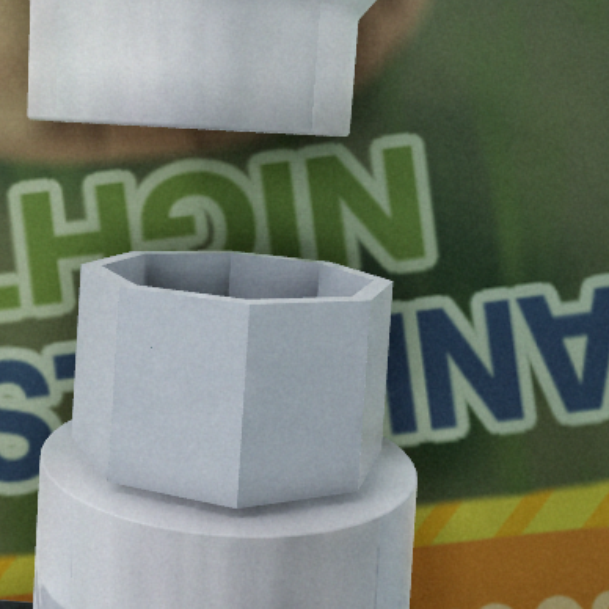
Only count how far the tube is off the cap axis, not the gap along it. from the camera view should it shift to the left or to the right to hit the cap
to the left
